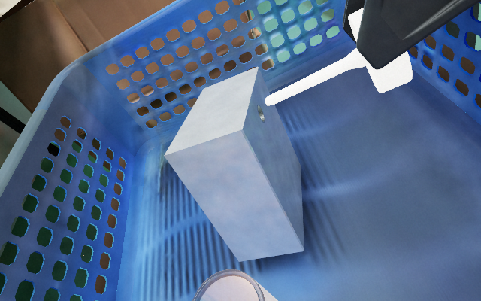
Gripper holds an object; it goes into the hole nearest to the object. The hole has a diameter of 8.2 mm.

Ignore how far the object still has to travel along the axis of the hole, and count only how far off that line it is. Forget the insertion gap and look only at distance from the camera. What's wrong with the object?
Too close to the camera.

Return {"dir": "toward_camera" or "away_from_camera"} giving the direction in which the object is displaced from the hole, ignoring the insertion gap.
{"dir": "toward_camera"}
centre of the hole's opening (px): (261, 113)
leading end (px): (266, 102)
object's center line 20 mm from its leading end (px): (306, 83)
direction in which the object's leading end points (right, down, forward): [-0.84, 0.36, 0.40]
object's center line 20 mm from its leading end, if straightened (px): (308, 87)
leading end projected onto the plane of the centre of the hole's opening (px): (256, 106)
